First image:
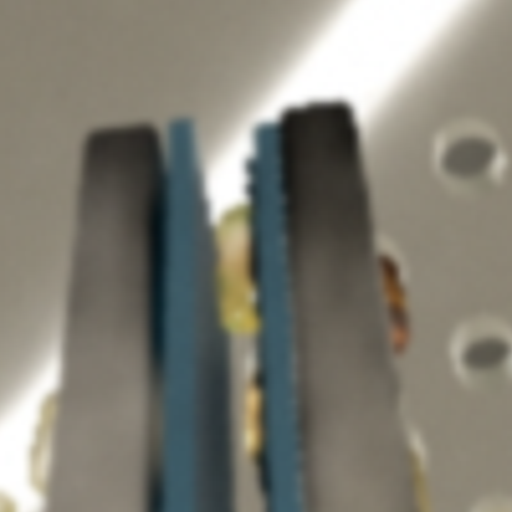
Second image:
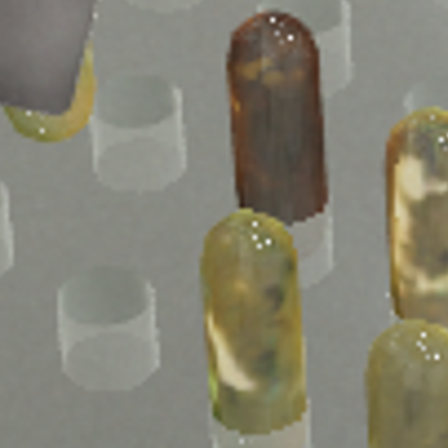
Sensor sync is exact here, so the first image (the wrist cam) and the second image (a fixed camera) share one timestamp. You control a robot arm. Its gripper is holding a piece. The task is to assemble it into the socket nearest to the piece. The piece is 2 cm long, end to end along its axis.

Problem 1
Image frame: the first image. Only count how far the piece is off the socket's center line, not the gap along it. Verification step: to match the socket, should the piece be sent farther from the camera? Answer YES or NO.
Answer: YES

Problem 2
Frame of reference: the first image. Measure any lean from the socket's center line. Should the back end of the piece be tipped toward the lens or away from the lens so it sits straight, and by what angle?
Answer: Away from the lens, 2°
